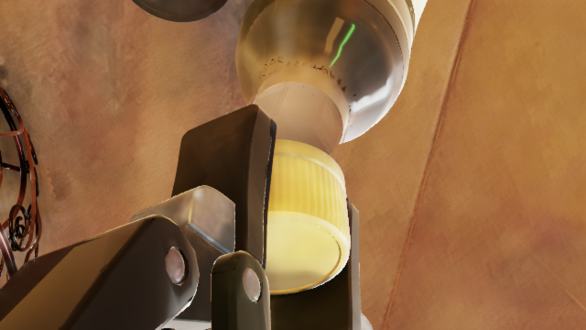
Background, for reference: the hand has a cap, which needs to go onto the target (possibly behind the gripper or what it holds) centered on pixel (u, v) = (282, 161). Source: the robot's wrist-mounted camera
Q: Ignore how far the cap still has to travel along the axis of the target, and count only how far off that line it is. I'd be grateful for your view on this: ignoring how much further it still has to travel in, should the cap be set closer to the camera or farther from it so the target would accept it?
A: closer
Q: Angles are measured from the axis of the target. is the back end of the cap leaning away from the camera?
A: yes
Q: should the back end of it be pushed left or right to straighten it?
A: left
